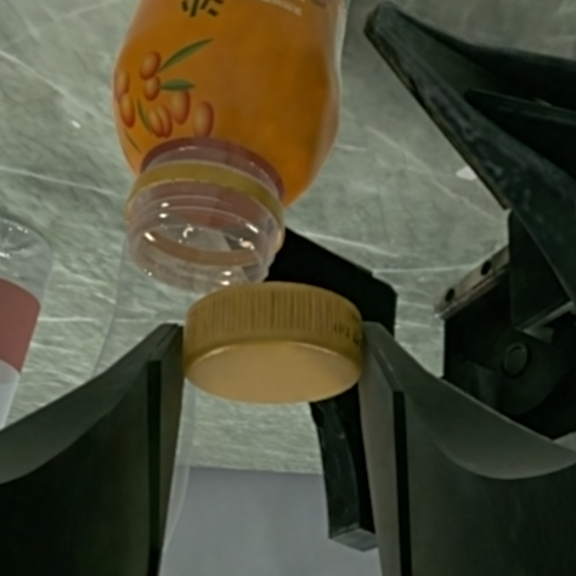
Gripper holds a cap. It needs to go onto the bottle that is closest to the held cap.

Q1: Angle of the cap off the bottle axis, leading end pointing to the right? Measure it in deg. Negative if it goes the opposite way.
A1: -5
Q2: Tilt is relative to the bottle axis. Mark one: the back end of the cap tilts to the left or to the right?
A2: right
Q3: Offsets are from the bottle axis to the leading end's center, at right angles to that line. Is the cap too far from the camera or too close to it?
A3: Too close to the camera, by 5.6 mm.
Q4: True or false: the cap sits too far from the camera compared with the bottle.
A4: False
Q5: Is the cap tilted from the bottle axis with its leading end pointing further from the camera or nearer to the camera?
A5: Further
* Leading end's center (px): [273, 324]
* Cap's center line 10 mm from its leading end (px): [273, 365]
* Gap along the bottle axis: 16.1 mm
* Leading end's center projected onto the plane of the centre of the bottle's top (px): [280, 264]
